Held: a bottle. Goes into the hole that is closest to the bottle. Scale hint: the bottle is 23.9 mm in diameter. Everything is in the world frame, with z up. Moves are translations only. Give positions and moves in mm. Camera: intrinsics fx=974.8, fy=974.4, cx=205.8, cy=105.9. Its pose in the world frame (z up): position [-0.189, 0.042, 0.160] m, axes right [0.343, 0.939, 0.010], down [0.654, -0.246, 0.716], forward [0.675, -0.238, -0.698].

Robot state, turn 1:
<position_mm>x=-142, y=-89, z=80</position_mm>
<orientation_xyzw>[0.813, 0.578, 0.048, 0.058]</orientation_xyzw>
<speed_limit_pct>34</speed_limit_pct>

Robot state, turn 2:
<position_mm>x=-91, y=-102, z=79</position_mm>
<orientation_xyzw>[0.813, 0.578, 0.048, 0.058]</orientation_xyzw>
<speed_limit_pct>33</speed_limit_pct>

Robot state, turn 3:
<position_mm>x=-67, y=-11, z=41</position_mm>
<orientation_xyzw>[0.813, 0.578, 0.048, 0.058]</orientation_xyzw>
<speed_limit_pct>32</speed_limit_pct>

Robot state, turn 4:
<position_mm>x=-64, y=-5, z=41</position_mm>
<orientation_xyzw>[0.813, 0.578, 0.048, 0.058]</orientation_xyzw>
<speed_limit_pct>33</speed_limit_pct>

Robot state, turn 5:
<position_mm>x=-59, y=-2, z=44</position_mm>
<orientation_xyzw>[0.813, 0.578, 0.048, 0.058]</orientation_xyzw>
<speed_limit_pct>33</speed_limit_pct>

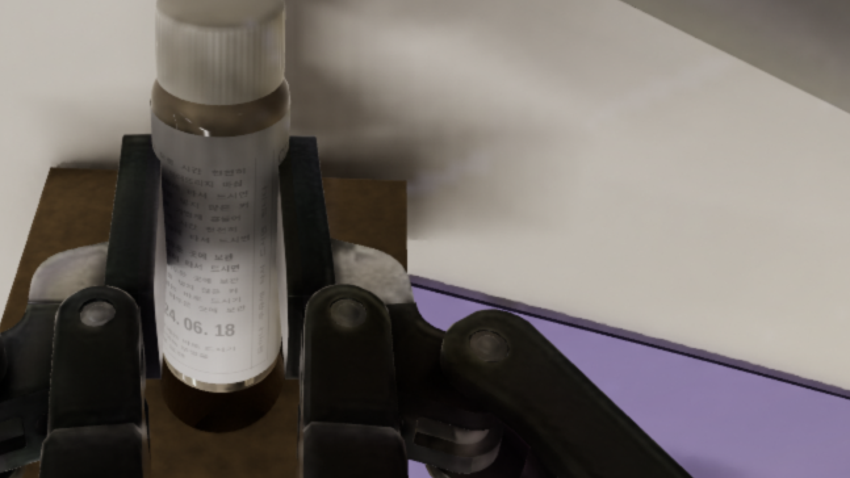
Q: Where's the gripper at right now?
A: x=-59, y=-2, z=44
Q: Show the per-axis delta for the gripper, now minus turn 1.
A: x=83, y=87, z=-36
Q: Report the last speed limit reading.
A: 33%
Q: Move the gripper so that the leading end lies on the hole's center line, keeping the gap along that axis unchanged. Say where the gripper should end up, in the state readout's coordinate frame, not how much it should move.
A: x=-59, y=-2, z=46
